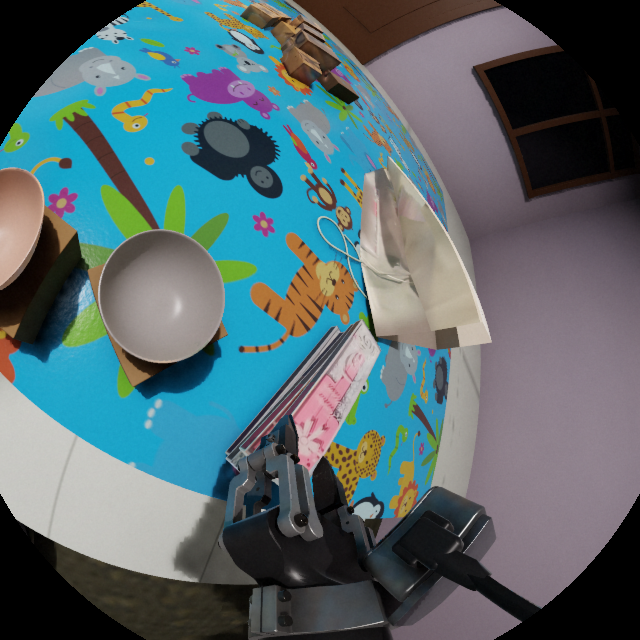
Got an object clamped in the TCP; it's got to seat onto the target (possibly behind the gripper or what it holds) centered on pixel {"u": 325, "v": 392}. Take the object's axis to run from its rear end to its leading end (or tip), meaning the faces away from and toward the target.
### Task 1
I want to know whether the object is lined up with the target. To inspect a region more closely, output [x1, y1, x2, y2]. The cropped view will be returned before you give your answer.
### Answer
[110, 220, 460, 570]
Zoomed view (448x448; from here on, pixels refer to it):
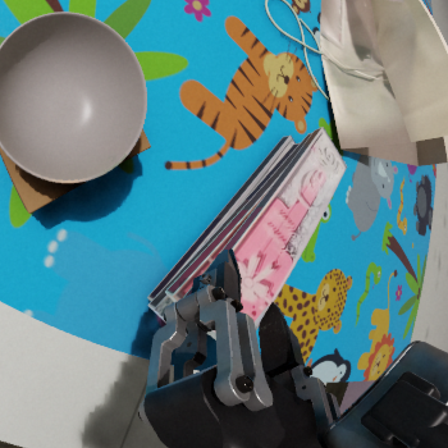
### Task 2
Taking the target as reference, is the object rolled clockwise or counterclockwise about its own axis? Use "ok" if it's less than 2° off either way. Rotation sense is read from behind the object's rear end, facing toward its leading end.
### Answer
ok
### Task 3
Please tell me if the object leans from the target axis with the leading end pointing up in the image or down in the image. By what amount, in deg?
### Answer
Down, 9.8°
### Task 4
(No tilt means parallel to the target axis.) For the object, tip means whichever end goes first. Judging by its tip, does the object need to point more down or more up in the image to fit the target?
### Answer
up
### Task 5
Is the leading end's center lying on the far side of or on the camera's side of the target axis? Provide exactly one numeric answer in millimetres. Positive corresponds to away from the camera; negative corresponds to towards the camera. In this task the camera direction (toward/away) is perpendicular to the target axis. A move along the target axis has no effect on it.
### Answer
-9.9
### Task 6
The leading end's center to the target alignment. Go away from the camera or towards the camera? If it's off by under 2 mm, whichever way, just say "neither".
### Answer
Away
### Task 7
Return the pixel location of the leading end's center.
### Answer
x=281, y=220
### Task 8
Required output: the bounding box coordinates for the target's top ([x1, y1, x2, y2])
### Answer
[172, 130, 336, 338]
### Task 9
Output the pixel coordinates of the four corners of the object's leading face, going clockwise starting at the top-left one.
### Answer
x=313, y=130, x=337, y=169, x=228, y=351, x=176, y=304
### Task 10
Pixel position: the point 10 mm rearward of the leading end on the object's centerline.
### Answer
x=290, y=218
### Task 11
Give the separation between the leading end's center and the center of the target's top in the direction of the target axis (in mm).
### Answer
15.1 mm
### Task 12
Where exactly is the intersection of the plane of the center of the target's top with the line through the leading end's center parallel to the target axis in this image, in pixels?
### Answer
x=266, y=219
